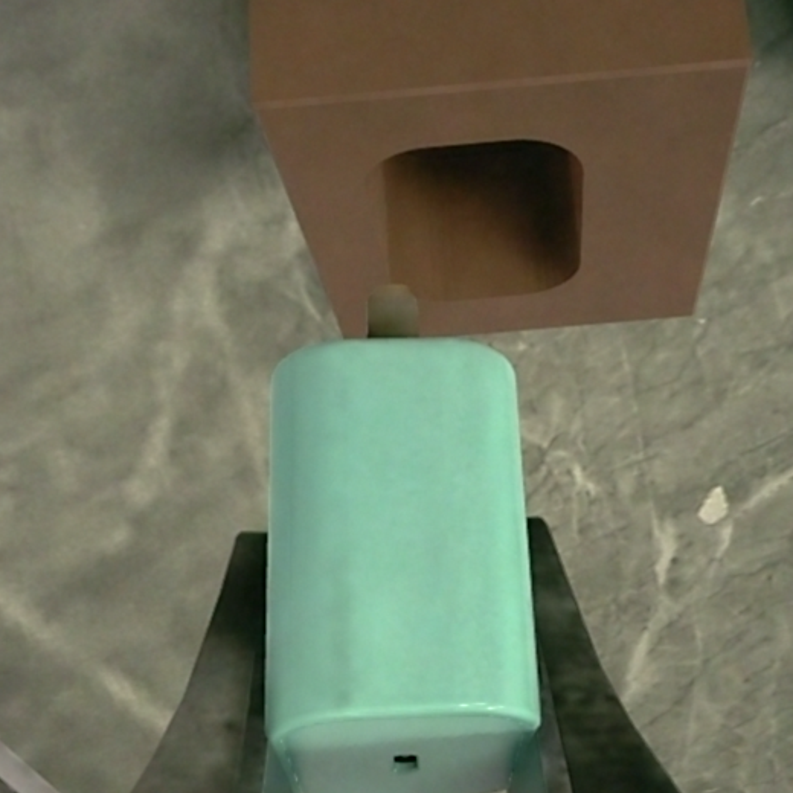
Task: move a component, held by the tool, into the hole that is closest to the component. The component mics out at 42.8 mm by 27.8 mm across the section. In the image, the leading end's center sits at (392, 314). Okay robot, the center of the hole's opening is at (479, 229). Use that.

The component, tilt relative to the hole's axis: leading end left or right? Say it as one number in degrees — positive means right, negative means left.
1
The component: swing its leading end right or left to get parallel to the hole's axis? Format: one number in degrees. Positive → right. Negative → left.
-1
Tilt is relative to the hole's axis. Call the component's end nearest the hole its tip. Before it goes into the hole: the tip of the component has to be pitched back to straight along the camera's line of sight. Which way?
Toward the lens
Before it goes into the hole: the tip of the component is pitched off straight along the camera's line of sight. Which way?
Away from the lens
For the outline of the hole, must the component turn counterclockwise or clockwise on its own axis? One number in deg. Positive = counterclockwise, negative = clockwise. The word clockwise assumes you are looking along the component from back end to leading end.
6
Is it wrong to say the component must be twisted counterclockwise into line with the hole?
No
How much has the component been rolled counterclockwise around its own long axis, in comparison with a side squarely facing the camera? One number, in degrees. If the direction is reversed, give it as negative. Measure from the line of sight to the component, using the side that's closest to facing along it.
0
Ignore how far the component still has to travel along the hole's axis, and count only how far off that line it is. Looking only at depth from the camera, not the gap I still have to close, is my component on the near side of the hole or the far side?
It's on the near side.
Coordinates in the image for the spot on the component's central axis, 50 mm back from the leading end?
(403, 693)
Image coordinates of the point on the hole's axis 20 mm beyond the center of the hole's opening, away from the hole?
(489, 360)
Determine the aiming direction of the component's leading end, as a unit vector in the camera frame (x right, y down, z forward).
[-0.06, -0.91, 0.42]
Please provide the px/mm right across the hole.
7.1
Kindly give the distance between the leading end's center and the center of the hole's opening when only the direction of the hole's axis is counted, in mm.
17 mm
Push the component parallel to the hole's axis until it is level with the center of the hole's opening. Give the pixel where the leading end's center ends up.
(386, 196)
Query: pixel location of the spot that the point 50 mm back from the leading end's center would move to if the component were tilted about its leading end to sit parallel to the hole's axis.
(413, 704)
